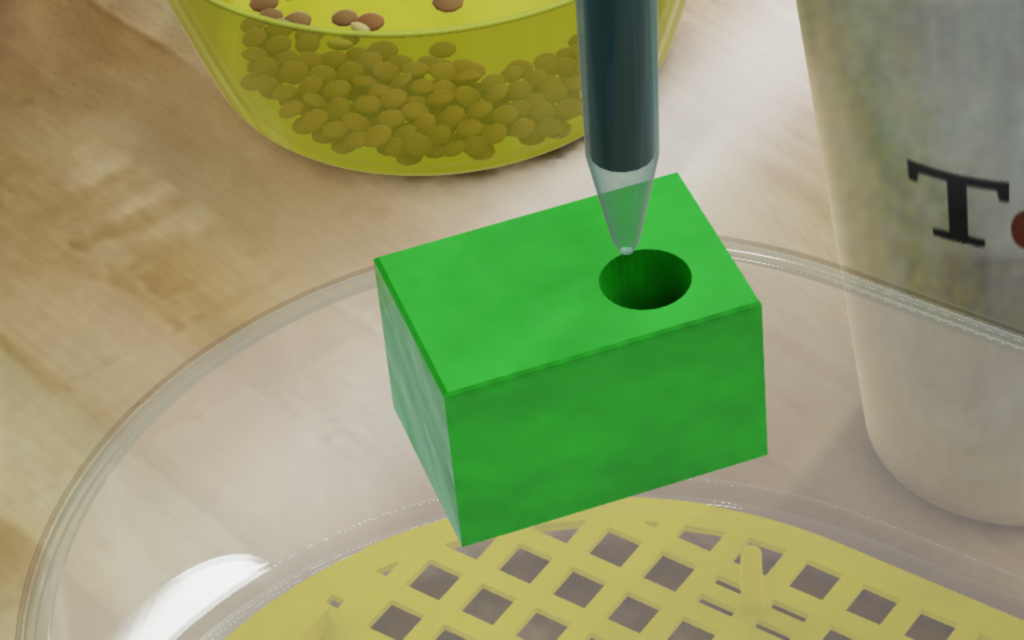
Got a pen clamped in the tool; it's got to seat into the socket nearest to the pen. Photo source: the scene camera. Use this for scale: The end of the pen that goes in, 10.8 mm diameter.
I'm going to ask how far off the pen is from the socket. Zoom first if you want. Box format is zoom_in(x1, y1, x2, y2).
zoom_in(440, 40, 790, 390)
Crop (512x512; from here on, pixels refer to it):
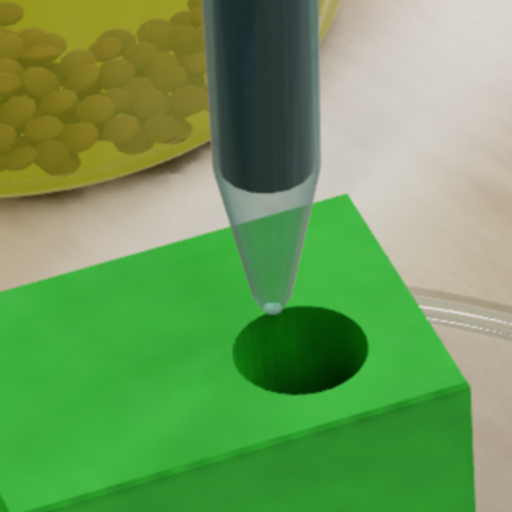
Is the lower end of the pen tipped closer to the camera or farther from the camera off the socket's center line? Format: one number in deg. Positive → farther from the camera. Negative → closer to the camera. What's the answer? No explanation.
-1.1
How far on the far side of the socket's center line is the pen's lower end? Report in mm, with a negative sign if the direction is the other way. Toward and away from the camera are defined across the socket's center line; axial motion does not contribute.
3.8
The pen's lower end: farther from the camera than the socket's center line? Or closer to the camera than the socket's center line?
farther
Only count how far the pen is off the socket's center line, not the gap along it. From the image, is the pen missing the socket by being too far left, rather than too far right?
Yes
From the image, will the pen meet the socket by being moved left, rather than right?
No
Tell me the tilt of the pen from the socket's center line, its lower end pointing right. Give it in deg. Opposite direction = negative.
-1.4
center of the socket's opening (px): (300, 350)
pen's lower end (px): (272, 308)
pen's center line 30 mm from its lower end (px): (262, 64)
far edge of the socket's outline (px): (297, 306)
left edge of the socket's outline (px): (232, 354)
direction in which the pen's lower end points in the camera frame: [0.05, 0.76, 0.64]
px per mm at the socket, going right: 10.1
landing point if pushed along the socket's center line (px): (274, 326)
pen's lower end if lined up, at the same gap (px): (299, 331)
